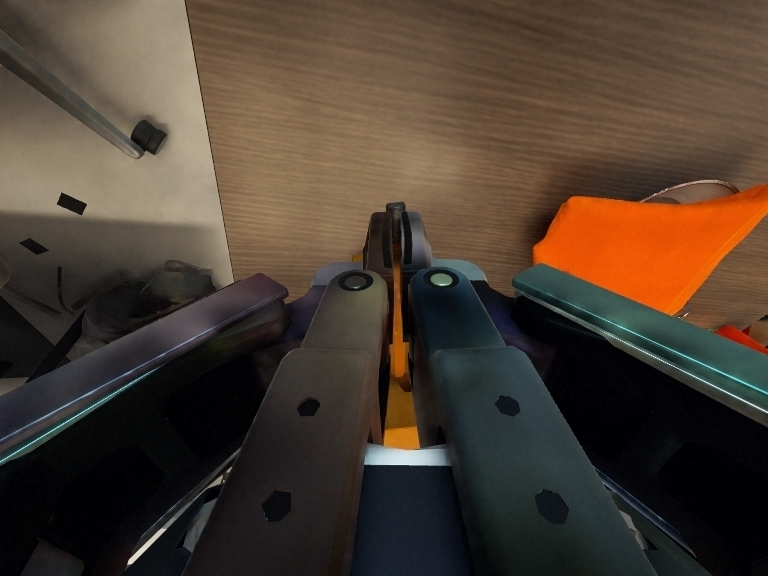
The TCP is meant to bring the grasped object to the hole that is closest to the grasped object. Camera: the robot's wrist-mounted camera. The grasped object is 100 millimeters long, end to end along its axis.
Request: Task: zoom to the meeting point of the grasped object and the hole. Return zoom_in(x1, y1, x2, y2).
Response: zoom_in(360, 330, 460, 430)
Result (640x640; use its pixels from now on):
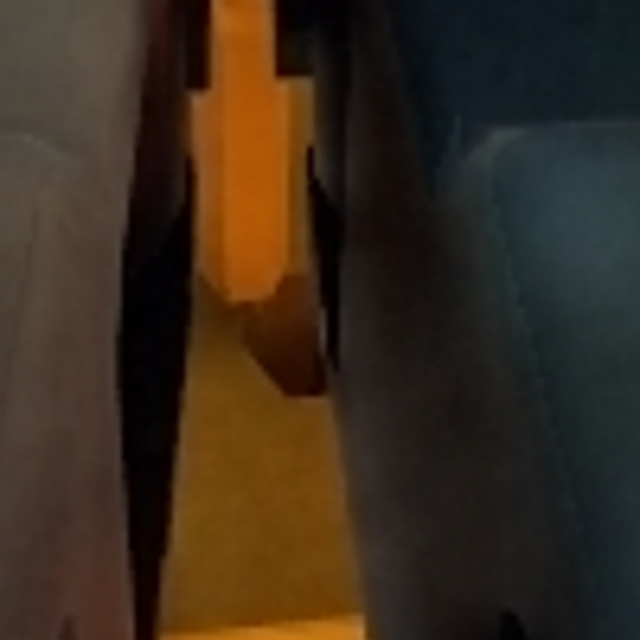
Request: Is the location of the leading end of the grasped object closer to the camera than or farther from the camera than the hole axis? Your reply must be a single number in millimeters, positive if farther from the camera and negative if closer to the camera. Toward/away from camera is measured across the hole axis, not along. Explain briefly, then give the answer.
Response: Leading end at (243, 271), hole at (310, 332)
Gap along the axis ≈ 6.7 mm
Pushed straight in, it lands at (237, 313)
Its miss has a component of 4.3 px farther from the camera
Scale that way ≈ 10.42 px/mm
Offset = 4.3 / 10.42 = 0.4 mm
Answer: 0.4
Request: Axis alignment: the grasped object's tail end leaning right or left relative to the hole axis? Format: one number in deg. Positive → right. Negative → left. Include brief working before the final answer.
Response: Leading end at (243, 271)
30 mm back along its center line: (240, 60)
If it were straight, that would be at (275, 50)
The difference has a component of 32.5 px left
At about 13.7 px/mm, that's 32.5 / 13.7 = 2.4 mm
Its tail end leans asin(2.4 / 30) = 5° that way, so its leading end points right
Answer: -5
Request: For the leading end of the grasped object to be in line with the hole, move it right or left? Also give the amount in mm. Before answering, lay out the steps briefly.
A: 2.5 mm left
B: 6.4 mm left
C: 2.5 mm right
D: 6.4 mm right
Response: Leading end at (243, 271), hole at (310, 332)
Gap along the axis ≈ 6.7 mm
Pushed straight in, it lands at (237, 313)
Its miss has a component of 75.2 px left
Scale that way ≈ 11.71 px/mm
Offset = 75.2 / 11.71 = 6.4 mm
Answer: D
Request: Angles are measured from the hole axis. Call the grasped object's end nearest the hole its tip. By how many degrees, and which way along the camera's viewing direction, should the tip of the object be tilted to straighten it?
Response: 3° toward the camera
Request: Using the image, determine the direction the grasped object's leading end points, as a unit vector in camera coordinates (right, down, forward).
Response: [0.04, 0.71, 0.70]
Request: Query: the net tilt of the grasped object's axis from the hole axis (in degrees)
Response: 5 degrees
